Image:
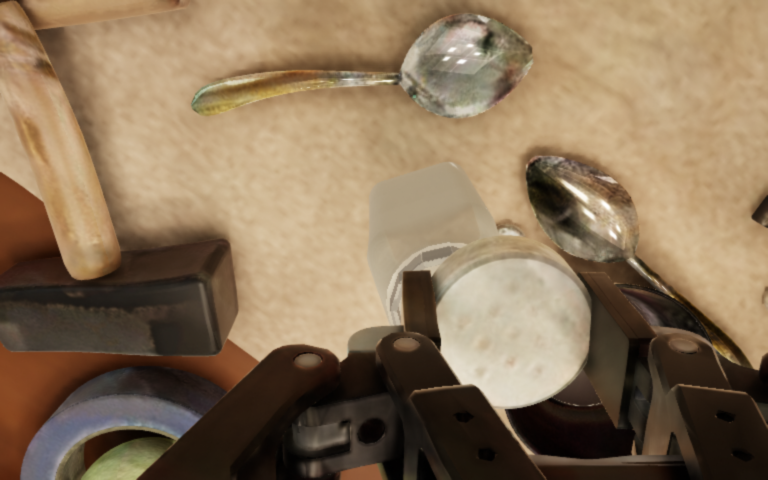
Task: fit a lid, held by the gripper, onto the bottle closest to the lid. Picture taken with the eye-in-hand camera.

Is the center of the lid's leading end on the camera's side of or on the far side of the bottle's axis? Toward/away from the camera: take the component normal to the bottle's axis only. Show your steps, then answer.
Leading end at (500,308), bottle at (450,312)
Gap along the axis ≈ 23.2 mm
Pushed straight on, it lands at (487,277)
Its miss has a component of 23.3 px towards the camera
Scale that way ≈ 3.15 px/mm
Offset = 23.3 / 3.15 = 7.4 mm
Final answer: Camera's side
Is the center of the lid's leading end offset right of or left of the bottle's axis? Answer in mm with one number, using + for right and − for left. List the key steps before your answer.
Leading end at (500,308), bottle at (450,312)
Gap along the axis ≈ 23.2 mm
Pushed straight on, it lands at (487,277)
Its miss has a component of 45.4 px right
Scale that way ≈ 3.42 px/mm
Offset = 45.4 / 3.42 = 13.3 mm
Final answer: 13.3
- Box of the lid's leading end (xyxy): [420, 233, 579, 378]
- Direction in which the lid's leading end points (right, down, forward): [-0.01, -0.30, 0.95]
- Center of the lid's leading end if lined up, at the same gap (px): (458,347)
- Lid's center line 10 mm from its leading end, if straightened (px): (506,325)
